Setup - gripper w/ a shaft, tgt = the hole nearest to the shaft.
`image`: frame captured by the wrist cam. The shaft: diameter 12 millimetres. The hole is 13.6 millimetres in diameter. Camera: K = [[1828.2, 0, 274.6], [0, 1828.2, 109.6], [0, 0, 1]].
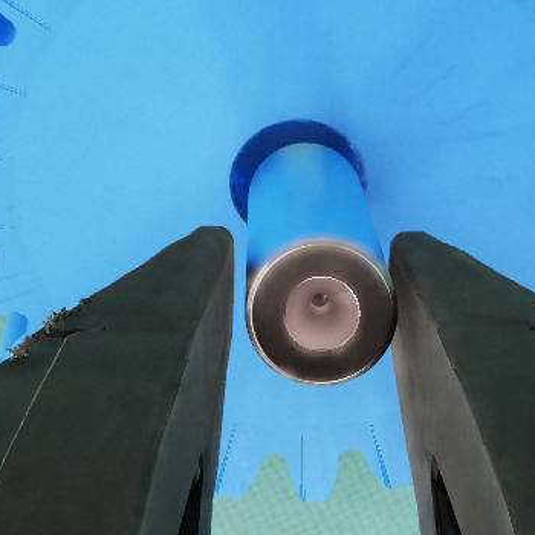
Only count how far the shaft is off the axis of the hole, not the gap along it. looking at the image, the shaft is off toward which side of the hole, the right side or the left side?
the right side
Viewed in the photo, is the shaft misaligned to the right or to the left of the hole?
Right
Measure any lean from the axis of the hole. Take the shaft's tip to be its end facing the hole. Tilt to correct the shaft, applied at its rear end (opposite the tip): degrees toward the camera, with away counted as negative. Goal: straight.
-14°
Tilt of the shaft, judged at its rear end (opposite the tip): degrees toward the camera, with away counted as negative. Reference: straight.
14°
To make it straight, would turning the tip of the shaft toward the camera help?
Yes
